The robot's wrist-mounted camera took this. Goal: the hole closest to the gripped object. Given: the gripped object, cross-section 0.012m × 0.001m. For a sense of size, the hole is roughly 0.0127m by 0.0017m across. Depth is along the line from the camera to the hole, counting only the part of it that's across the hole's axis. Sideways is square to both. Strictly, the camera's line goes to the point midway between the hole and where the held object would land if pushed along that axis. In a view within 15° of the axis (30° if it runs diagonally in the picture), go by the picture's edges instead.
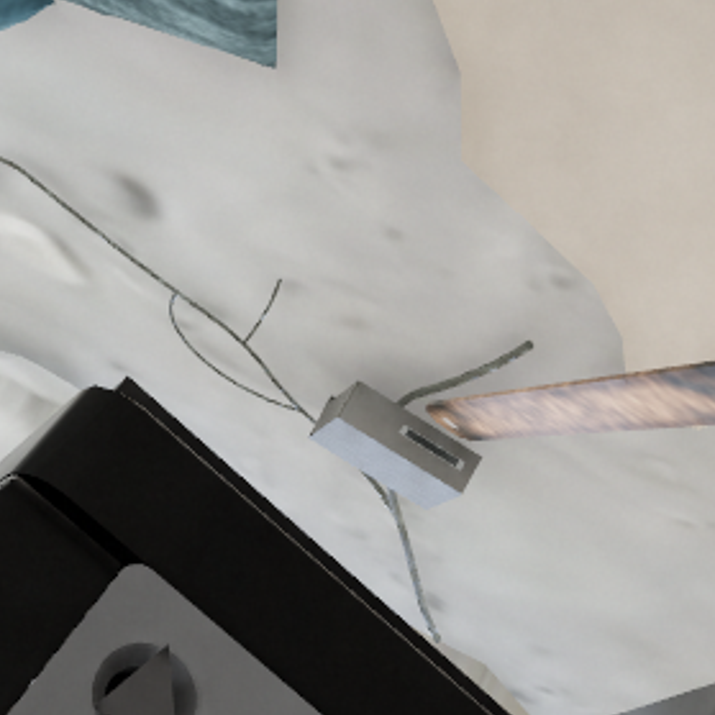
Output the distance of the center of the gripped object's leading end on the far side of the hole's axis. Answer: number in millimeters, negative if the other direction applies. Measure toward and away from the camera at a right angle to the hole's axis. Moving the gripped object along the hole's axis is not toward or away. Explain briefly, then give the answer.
Leading end at (441, 422), hole at (432, 447)
Gap along the axis ≈ 2.9 mm
Pushed straight in, it lands at (437, 424)
Its miss has a component of 15.7 px away from the camera
Scale that way ≈ 4.53 px/mm
Offset = 15.7 / 4.53 = 3.5 mm
Answer: 3.5

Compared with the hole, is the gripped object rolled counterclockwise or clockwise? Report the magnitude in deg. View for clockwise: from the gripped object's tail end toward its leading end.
Clockwise, 6°

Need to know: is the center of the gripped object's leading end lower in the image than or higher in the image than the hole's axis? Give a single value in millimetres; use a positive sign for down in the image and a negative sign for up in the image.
-3.7

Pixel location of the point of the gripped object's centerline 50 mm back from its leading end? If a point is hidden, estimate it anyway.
(518, 414)

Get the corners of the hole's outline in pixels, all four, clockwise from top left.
(408, 428), (459, 460), (455, 466), (404, 435)

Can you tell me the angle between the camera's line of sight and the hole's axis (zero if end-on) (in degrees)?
18°

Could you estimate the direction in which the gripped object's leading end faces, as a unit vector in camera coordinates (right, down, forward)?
[-0.31, -0.02, 0.95]

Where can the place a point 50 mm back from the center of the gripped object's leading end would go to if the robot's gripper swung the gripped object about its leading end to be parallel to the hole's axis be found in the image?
(517, 379)

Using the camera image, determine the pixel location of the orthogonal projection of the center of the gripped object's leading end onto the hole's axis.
(436, 445)
